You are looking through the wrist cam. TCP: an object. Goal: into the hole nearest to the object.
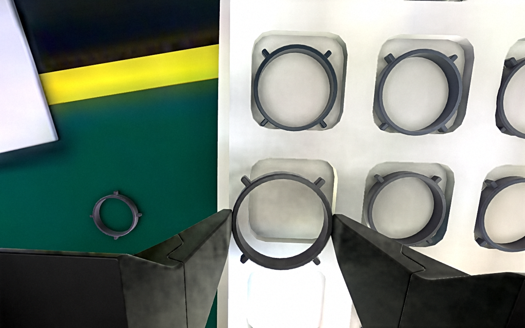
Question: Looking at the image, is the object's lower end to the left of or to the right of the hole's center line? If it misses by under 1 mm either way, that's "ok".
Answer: Left
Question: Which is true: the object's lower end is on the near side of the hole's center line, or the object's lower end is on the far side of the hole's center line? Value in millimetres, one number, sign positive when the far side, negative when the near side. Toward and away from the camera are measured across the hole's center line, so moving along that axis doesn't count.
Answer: -2.9
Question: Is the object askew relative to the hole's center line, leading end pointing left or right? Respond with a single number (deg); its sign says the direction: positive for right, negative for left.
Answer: 0
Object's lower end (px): (280, 218)
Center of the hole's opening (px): (291, 201)
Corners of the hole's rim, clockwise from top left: (249, 156), (339, 159), (332, 244), (247, 241)
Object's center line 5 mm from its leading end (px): (281, 222)
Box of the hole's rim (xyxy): [247, 156, 339, 244]
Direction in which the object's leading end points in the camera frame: [0.00, -0.14, 0.99]
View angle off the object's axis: 22°
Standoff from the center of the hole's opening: 27.4 mm
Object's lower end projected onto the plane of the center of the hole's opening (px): (277, 200)
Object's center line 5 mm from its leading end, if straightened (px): (281, 222)
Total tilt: 0°
